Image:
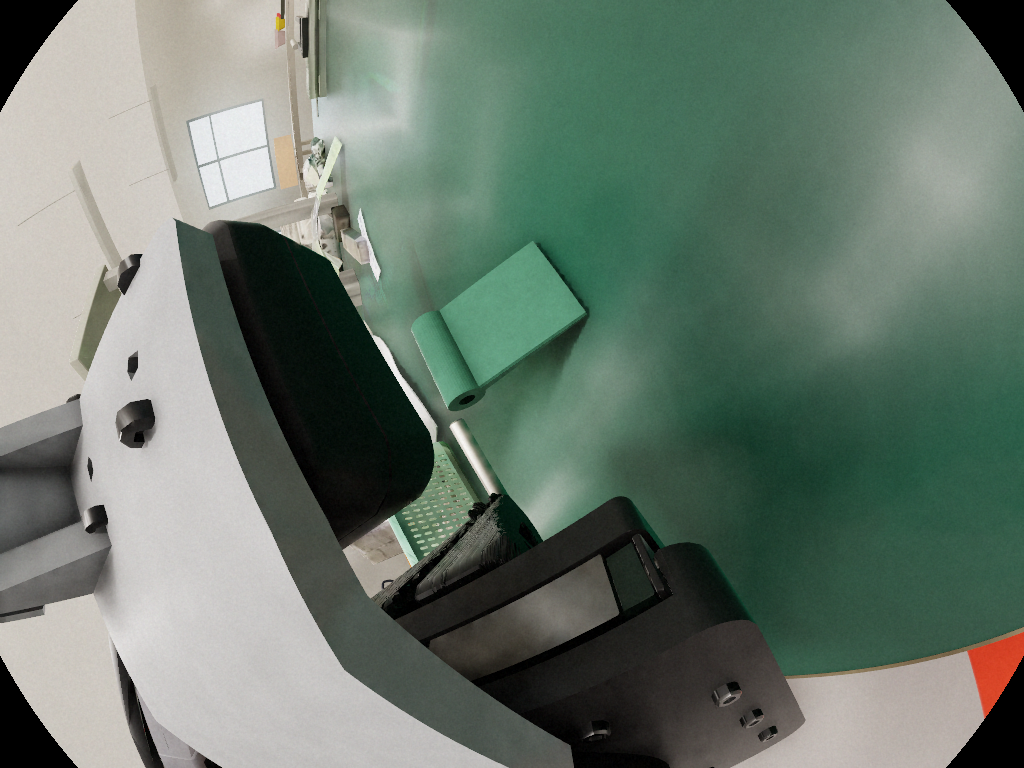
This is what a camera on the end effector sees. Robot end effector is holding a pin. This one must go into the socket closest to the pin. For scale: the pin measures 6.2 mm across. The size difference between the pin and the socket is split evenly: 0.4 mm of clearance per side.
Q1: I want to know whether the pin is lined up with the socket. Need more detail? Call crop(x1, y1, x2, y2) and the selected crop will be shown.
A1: crop(390, 390, 500, 500)
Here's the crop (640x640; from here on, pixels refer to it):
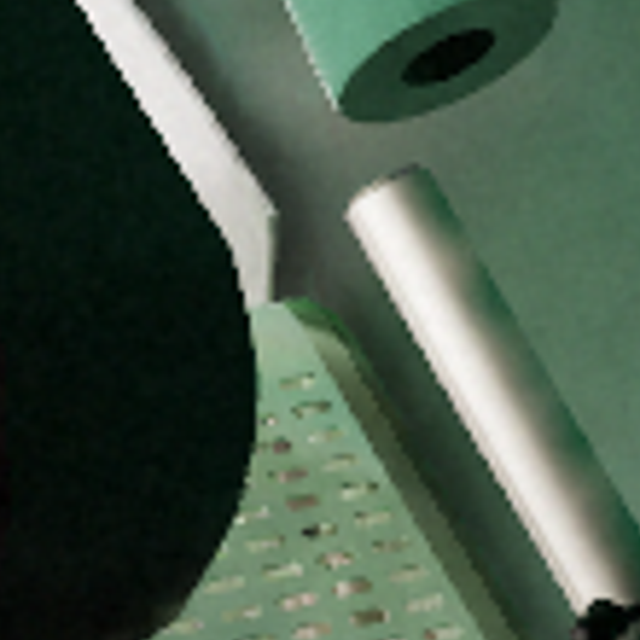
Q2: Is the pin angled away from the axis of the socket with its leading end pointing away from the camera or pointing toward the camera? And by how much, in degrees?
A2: 11 deg toward
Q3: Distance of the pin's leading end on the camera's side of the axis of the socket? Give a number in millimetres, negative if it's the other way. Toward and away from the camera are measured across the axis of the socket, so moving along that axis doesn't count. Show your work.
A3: Leading end at (383, 184), socket at (448, 58)
Gap along the axis ≈ 6.3 mm
Pushed straight in, it lands at (343, 103)
Its miss has a component of 6.2 px toward the camera
Scale that way ≈ 5.6 px/mm
Offset = 6.2 / 5.6 = 1.1 mm
Answer: 1.1
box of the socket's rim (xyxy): [401, 29, 495, 86]
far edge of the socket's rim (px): (456, 75)
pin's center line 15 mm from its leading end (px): (499, 385)
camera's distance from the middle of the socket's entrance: 15.4 cm
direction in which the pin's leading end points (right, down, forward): [-0.51, -0.84, 0.16]
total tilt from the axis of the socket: 11 deg
